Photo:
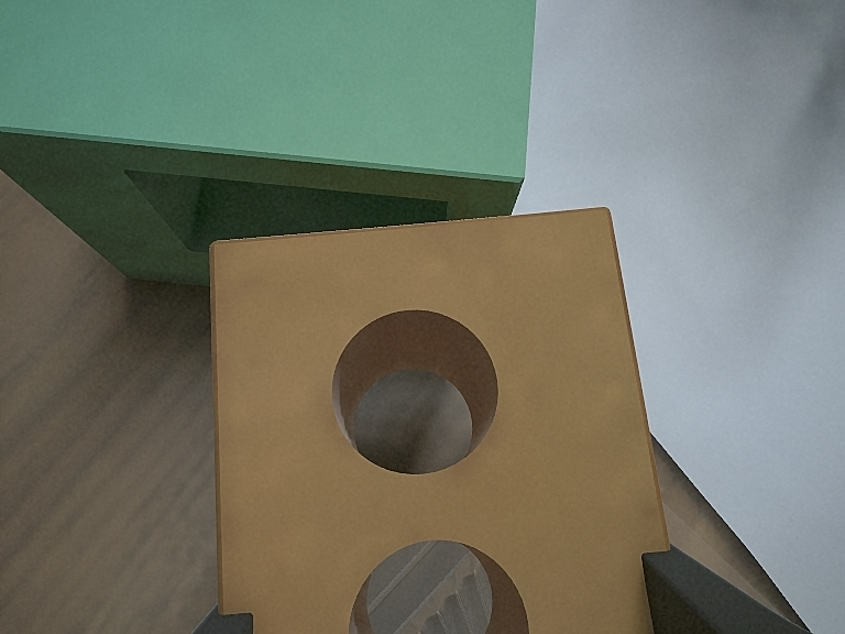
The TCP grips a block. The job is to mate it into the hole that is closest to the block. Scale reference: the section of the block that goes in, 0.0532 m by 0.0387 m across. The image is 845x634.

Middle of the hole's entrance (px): (302, 229)
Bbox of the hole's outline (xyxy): [122, 169, 452, 275]
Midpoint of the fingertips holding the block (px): (442, 573)
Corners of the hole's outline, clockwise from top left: (122, 169), (452, 201), (440, 275), (188, 251)
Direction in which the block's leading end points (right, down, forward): [-0.10, -0.96, 0.26]
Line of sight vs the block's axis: 71.1°
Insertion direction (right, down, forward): [0.09, -0.96, 0.25]
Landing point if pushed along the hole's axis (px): (418, 192)
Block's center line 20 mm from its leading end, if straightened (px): (397, 395)

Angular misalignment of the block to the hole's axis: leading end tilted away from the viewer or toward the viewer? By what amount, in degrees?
2.0° away

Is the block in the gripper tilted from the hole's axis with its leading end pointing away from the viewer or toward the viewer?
Away

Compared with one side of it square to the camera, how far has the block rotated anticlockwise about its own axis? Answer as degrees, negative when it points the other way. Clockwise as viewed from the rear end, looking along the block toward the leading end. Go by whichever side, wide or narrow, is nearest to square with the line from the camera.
-2.2

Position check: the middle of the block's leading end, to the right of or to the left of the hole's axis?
Right

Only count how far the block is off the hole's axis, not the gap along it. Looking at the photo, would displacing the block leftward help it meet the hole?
Yes

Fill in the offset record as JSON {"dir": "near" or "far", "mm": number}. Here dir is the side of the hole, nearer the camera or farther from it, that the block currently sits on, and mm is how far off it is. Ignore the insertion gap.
{"dir": "near", "mm": 24.4}
